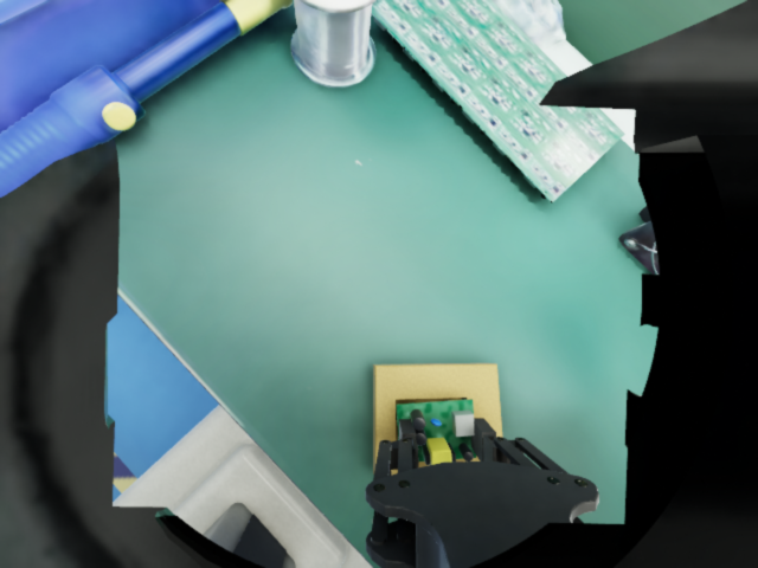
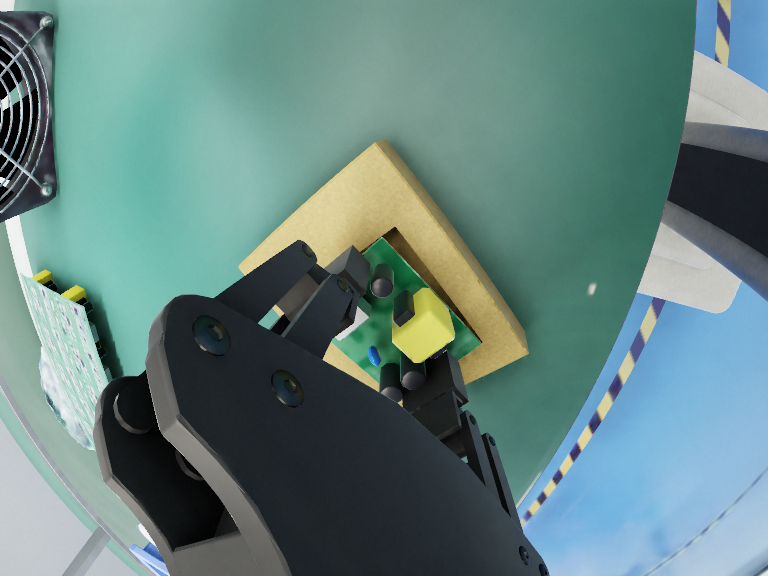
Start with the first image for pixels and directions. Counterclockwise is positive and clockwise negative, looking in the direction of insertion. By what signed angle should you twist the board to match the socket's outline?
-3.8°

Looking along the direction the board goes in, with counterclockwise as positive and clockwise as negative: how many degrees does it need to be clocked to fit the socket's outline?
-3.8°

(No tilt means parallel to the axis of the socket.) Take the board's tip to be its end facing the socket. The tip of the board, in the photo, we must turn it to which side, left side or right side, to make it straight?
left

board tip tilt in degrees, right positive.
5.6

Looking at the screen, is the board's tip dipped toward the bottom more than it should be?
No

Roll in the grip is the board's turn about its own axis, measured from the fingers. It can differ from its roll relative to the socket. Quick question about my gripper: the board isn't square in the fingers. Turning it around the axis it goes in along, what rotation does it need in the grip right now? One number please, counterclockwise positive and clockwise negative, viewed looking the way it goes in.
-2.9°
